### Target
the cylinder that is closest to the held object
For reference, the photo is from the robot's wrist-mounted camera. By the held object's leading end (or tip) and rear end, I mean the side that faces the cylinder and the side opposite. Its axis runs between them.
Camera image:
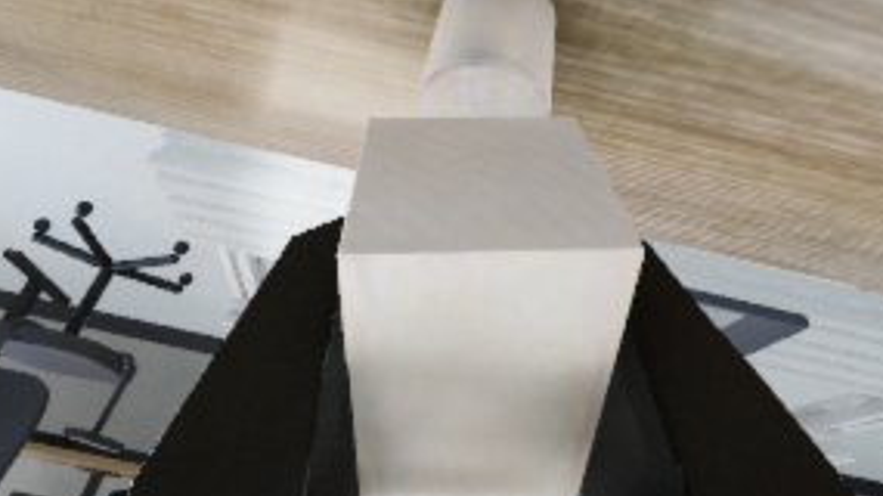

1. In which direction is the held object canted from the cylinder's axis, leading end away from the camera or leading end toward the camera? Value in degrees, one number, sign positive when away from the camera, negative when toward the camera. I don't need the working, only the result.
+22

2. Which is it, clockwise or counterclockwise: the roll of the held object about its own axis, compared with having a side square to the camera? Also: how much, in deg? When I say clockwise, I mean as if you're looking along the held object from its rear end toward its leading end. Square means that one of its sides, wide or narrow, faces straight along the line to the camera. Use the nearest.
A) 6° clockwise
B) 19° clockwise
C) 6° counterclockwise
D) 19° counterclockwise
A
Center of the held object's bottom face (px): [462, 273]
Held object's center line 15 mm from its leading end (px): [467, 349]
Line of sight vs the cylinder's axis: 49°
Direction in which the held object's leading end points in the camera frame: [-0.05, -0.48, 0.88]
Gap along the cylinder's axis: 38.5 mm
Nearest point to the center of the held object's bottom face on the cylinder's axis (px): [454, 275]
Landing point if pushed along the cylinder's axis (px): [489, 105]
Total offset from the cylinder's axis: 1.8 mm
